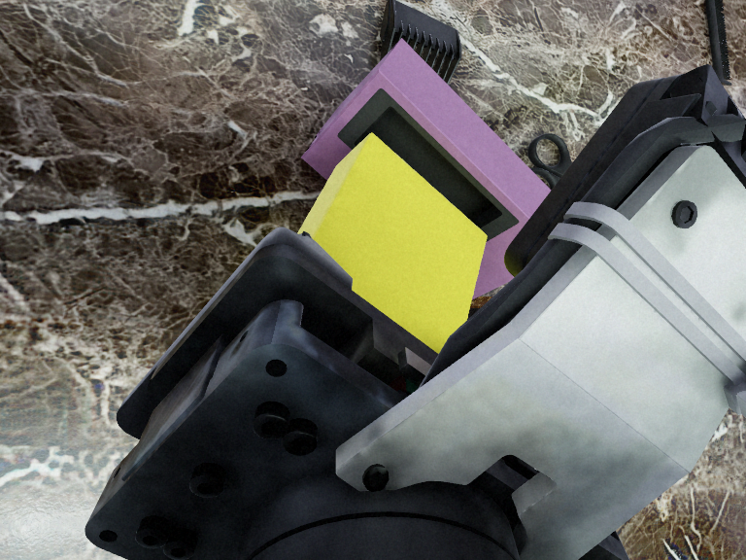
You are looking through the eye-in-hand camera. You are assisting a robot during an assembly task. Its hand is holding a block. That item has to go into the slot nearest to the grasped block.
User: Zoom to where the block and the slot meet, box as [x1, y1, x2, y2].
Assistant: [260, 0, 610, 350]
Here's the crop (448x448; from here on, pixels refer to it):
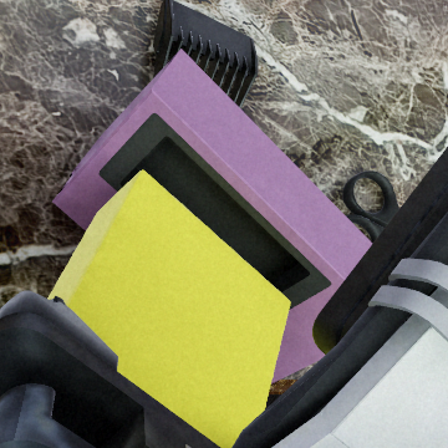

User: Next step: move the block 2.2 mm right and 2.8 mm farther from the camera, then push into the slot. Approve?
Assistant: Not yet. That move goes the wrong way. Tilt the block's rear end 2° left, pivoting on its leading end. Shift the block 2.2 mm right and 2.8 mm closer to the camera. Then slide it straight in.

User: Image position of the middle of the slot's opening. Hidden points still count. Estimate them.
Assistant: (215, 228)

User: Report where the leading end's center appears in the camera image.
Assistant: (195, 256)

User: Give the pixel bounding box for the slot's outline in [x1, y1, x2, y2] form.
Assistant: [118, 134, 311, 308]

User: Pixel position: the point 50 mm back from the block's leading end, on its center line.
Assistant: (152, 364)

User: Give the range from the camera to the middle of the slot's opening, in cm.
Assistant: 24.0 cm

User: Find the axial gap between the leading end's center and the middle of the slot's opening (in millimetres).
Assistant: 14.5 mm

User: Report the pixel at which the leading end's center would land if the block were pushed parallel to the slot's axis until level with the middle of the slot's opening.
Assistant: (206, 232)
